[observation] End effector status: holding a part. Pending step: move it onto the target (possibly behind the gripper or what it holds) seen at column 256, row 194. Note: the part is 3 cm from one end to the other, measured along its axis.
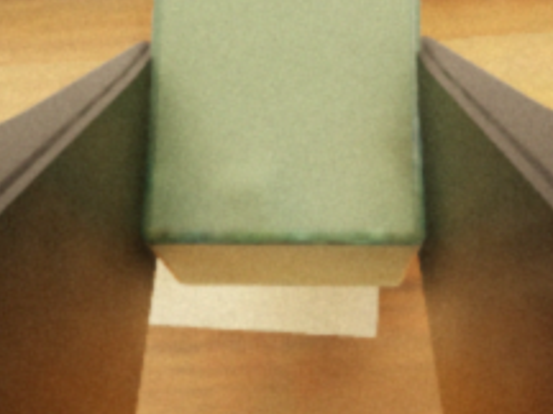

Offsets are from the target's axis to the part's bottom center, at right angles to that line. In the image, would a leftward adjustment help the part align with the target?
Yes
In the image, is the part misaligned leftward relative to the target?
No
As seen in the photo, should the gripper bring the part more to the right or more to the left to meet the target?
It should bring it more to the left.
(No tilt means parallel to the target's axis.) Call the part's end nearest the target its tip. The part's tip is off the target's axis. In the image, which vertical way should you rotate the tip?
Up
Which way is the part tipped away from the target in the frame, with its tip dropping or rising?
dropping
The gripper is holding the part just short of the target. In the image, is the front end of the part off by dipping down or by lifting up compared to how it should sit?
down
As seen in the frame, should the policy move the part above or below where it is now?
Above
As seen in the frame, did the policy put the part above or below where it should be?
Below
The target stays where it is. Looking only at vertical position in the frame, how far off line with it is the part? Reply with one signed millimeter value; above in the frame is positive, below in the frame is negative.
-1.3 mm
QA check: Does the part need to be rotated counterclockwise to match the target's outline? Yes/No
No
